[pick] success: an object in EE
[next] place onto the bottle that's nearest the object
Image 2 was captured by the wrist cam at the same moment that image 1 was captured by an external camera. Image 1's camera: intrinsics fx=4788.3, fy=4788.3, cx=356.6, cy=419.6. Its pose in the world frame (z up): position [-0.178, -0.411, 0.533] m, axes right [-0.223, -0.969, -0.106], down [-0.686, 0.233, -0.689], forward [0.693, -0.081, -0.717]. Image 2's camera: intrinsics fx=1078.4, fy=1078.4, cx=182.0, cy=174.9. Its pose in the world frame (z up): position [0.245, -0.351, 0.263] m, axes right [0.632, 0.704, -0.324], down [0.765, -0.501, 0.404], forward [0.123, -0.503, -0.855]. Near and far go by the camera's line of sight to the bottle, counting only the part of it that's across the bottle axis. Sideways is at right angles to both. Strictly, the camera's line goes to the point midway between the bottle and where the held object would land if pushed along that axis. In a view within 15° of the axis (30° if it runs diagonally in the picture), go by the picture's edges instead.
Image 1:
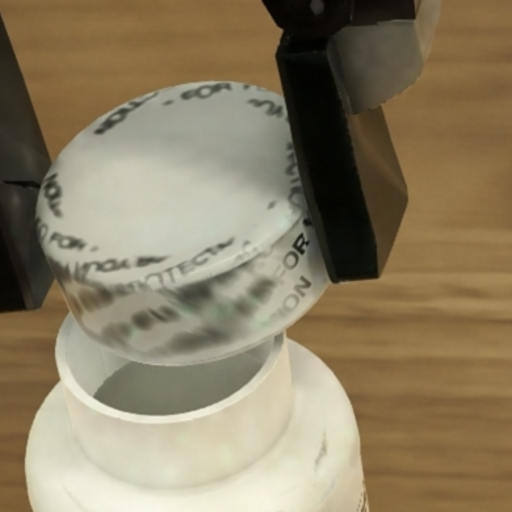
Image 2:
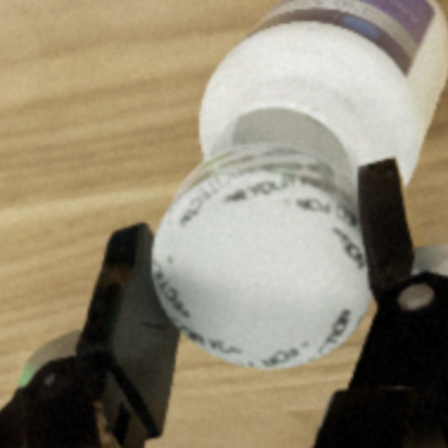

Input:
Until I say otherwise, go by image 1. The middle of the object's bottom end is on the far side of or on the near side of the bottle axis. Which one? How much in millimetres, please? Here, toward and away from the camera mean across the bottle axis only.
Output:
8.1 mm to the far side
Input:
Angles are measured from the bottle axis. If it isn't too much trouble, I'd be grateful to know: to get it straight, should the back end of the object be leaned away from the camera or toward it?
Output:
Toward
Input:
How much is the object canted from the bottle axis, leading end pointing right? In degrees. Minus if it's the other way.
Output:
9
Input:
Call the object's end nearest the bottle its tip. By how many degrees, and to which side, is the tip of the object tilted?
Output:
9° to the right
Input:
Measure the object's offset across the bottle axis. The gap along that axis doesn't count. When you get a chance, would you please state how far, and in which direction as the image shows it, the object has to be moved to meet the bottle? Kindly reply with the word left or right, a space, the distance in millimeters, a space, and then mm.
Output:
left 7.0 mm
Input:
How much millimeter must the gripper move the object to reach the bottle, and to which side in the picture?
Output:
7.0 mm to the left
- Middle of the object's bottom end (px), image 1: (209, 268)
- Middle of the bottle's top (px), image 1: (169, 339)
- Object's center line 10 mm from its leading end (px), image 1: (188, 215)
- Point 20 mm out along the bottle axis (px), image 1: (149, 232)
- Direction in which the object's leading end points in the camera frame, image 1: [0.26, 0.69, 0.68]
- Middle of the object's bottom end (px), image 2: (270, 235)
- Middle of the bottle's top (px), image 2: (280, 176)
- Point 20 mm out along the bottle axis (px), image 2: (252, 223)
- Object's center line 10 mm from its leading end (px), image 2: (264, 258)
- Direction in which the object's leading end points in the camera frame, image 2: [0.18, -0.37, 0.91]
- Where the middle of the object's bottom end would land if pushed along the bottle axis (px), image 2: (275, 225)
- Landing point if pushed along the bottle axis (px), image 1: (212, 289)
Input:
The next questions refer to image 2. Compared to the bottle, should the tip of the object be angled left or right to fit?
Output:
Right.
